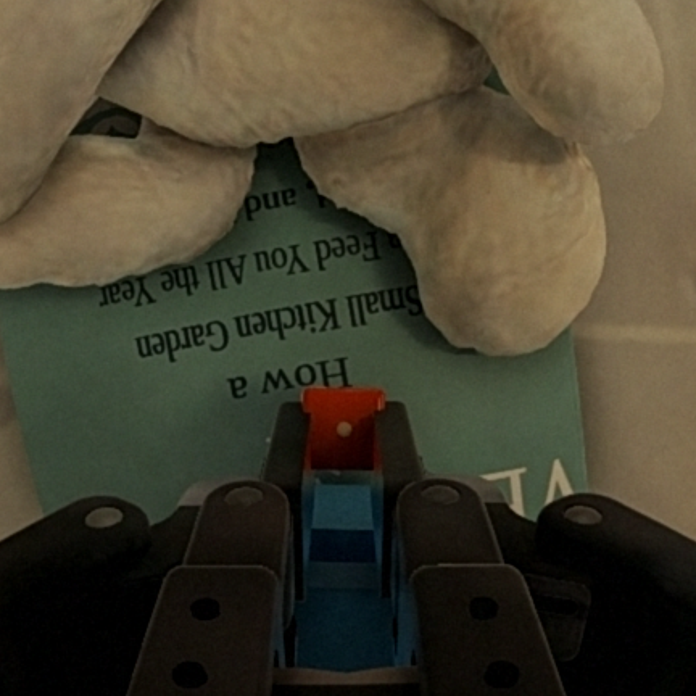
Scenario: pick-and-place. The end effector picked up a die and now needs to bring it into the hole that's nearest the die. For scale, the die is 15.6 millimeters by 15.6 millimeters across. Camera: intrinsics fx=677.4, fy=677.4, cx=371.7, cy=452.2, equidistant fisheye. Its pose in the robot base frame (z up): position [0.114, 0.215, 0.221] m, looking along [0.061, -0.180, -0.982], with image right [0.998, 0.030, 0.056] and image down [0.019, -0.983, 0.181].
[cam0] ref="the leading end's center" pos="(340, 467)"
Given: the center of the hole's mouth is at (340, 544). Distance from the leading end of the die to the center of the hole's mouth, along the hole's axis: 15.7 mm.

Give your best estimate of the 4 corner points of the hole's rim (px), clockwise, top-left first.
(293, 527), (390, 530), (395, 563), (282, 560)
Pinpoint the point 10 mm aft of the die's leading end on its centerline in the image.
(341, 416)
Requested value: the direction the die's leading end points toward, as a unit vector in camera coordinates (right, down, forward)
[-0.02, 1.00, 0.06]
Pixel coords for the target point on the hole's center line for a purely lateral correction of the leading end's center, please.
(342, 468)
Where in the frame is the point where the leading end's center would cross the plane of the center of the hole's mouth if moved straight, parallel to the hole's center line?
(338, 544)
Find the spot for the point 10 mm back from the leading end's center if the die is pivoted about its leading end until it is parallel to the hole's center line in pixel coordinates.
(341, 417)
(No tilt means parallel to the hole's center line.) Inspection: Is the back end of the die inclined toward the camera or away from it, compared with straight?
The back end is inclined 7° away from the camera.
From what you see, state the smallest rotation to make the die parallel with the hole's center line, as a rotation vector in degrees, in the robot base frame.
[7, 0, 0]
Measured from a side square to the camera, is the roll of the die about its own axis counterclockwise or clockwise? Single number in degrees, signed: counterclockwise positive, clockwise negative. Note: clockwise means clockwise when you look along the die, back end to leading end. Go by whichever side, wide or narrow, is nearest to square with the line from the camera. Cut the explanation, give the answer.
5
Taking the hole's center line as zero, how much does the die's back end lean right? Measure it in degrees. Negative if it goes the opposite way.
0
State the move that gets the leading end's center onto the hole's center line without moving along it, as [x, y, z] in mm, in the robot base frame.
[0.4, 0.0, 0.1]
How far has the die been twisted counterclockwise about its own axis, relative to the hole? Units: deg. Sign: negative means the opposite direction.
6
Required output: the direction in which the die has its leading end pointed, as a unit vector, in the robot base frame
[0.00, -0.99, 0.12]
